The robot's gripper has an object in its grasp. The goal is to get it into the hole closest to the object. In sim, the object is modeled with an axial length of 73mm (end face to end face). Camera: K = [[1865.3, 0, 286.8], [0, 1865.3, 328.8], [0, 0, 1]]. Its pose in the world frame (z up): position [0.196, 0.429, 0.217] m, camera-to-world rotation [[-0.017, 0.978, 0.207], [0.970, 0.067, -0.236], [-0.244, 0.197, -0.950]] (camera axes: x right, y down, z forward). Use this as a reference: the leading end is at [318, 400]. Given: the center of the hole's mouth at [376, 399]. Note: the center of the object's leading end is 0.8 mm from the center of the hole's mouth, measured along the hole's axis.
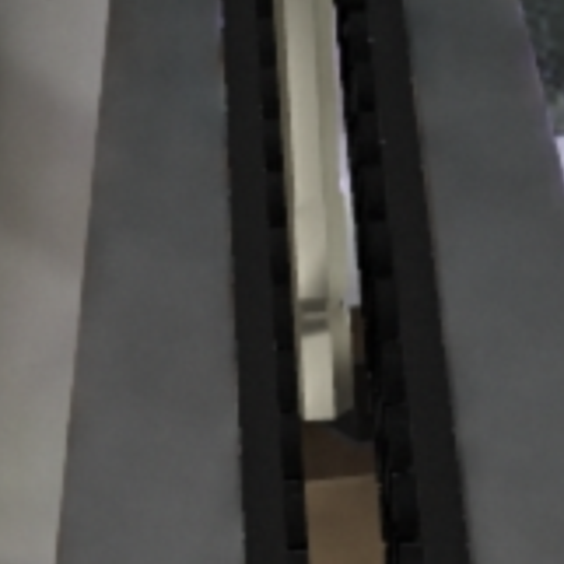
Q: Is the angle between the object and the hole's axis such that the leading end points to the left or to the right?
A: Left
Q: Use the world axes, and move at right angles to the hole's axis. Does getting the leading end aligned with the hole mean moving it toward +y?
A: Yes
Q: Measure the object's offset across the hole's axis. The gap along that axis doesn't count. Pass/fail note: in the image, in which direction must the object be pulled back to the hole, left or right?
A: Right
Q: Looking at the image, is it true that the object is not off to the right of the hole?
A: Yes
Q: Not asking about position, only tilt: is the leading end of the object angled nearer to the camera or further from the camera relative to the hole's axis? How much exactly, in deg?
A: 14° nearer
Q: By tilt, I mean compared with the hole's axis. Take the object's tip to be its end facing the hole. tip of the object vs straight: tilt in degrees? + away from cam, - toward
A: -14°
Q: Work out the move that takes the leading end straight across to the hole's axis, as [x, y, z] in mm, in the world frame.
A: [-0.7, 4.7, -1.1]
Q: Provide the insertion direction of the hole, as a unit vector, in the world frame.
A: [0.83, 0.00, -0.55]
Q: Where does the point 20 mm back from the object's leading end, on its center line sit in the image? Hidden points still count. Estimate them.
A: [307, 192]
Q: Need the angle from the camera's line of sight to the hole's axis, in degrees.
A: 43
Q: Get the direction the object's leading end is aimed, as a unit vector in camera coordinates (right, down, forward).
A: [0.05, 0.86, 0.51]
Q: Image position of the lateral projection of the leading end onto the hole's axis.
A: [375, 393]
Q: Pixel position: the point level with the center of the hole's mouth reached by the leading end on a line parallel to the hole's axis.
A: [319, 407]
